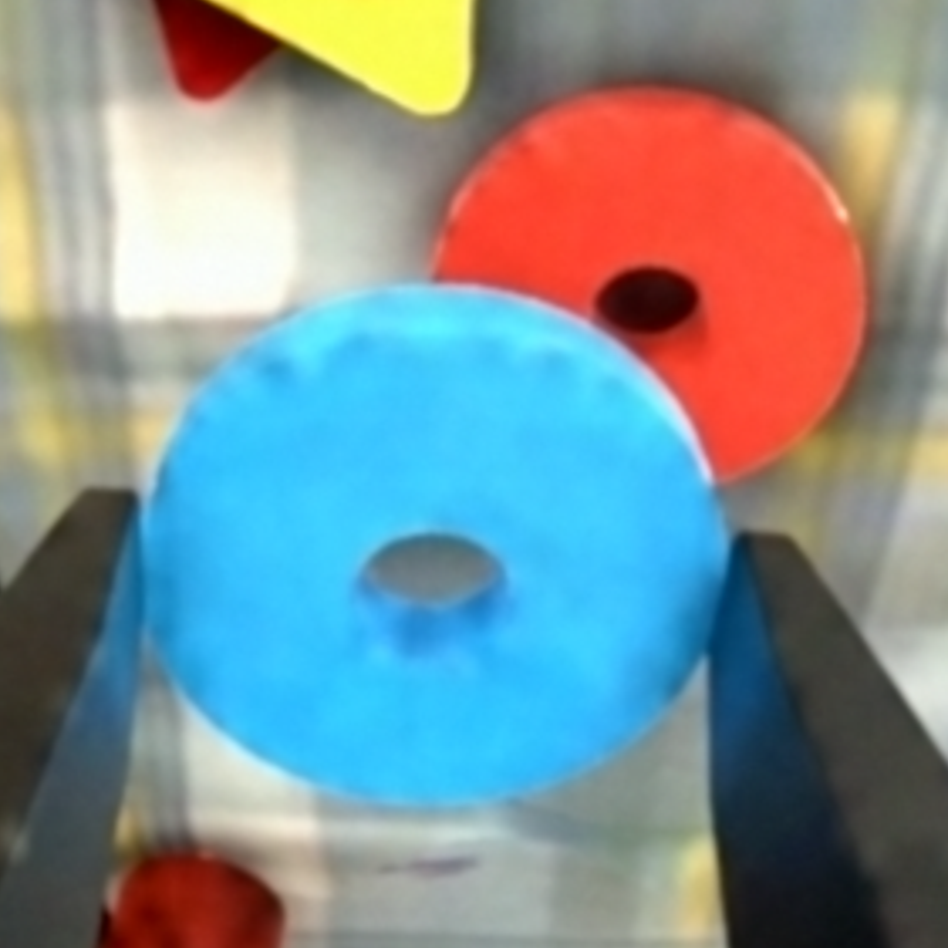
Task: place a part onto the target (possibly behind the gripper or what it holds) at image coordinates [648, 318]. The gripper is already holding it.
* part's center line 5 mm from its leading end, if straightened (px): x=425, y=581
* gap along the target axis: 37.2 mm
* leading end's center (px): x=431, y=540
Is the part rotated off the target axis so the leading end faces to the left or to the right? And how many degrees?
left, 5.6°
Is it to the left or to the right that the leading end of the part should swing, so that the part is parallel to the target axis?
right
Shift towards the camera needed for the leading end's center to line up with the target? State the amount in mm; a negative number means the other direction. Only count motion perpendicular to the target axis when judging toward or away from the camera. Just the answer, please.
0.3
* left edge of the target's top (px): x=428, y=310
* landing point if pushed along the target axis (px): x=466, y=314
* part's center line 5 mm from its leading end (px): x=432, y=578
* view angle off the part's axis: 34.8°
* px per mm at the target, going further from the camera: 8.7
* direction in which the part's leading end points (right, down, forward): [-0.05, -0.61, 0.79]
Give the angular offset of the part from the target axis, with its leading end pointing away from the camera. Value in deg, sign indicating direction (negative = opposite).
3.1
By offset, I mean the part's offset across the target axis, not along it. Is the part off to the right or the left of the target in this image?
The left
